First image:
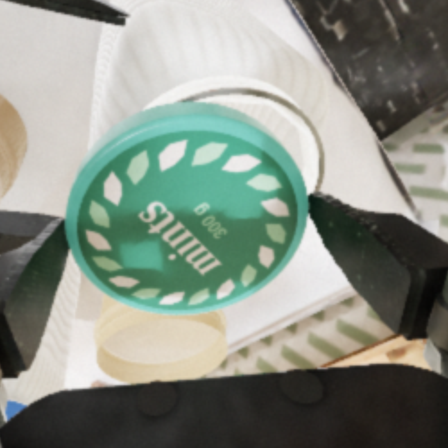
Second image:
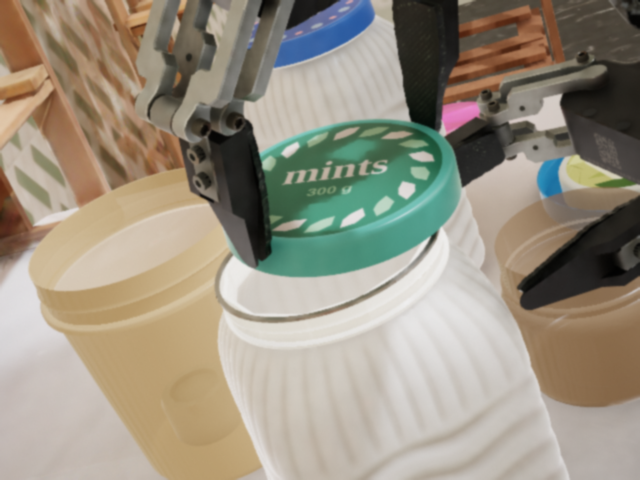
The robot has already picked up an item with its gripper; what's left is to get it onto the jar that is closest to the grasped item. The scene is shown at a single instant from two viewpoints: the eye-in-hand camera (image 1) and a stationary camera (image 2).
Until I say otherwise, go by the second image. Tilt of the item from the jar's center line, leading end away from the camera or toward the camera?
away

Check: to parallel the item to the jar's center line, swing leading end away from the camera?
no

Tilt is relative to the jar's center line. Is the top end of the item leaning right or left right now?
Right

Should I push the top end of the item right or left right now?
Left

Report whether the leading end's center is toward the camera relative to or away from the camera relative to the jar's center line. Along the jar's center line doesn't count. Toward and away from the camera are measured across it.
away

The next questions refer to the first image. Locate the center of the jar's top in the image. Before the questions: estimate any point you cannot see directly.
x=217, y=196

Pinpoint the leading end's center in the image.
x=184, y=217

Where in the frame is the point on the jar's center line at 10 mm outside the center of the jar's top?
x=223, y=211

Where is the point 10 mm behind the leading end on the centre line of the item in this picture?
x=186, y=232

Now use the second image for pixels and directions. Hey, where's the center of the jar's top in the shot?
x=324, y=248

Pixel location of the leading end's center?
x=341, y=205

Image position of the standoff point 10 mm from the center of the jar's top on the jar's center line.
x=316, y=224

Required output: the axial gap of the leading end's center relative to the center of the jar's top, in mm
8 mm

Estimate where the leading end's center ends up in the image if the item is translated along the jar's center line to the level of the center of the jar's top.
x=348, y=225

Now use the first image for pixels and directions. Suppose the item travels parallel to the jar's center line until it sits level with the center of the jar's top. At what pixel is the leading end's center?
x=181, y=204

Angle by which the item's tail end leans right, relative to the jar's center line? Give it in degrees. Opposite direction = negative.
-0.3

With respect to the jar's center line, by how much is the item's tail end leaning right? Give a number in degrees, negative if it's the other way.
-0.3
